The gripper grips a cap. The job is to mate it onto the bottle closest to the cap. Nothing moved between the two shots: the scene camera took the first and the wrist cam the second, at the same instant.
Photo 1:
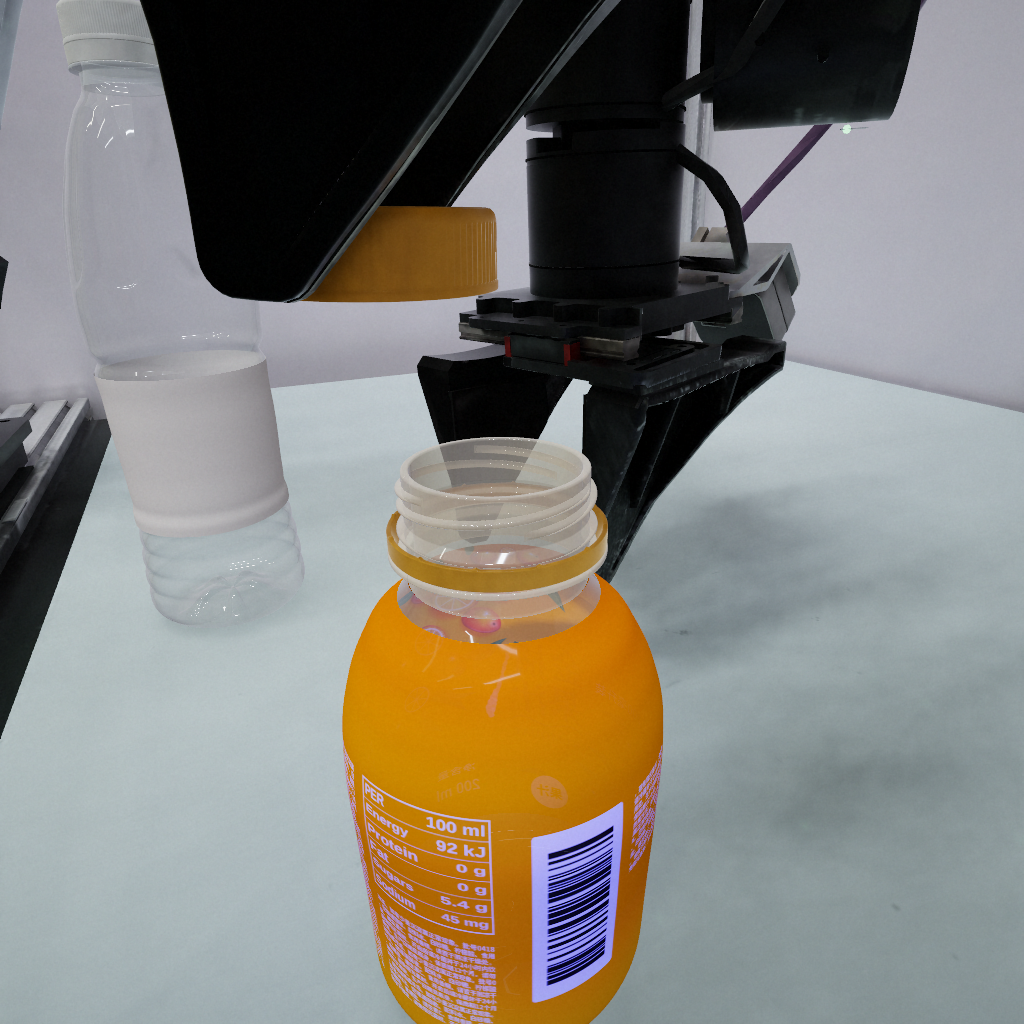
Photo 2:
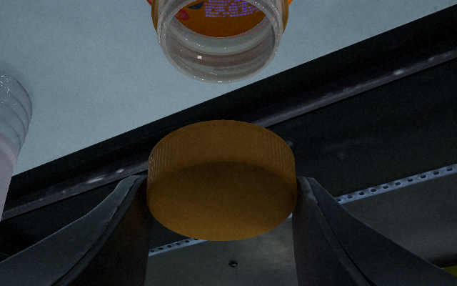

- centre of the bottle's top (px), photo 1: x=496, y=463
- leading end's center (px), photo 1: x=375, y=287
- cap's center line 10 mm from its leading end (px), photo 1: x=370, y=220
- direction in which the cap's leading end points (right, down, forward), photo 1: [-0.01, 0.92, 0.40]
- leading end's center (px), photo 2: x=221, y=168
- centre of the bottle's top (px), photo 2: x=220, y=42
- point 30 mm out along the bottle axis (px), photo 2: x=220, y=125
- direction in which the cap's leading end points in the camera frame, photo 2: [-0.02, -0.77, 0.64]
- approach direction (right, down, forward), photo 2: [-0.01, -0.79, 0.61]
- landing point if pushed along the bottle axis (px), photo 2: x=221, y=89
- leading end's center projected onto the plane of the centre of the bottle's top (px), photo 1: x=391, y=462
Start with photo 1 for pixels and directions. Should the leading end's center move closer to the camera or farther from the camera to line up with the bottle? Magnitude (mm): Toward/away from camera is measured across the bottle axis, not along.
4 mm closer
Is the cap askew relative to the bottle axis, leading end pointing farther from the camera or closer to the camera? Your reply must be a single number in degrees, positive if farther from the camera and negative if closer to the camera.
+1
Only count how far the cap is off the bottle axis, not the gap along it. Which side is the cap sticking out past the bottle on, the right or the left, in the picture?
left
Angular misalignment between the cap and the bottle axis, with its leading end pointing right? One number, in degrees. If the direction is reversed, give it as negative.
-2
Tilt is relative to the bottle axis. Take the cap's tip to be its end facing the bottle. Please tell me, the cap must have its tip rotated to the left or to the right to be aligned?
To the right.
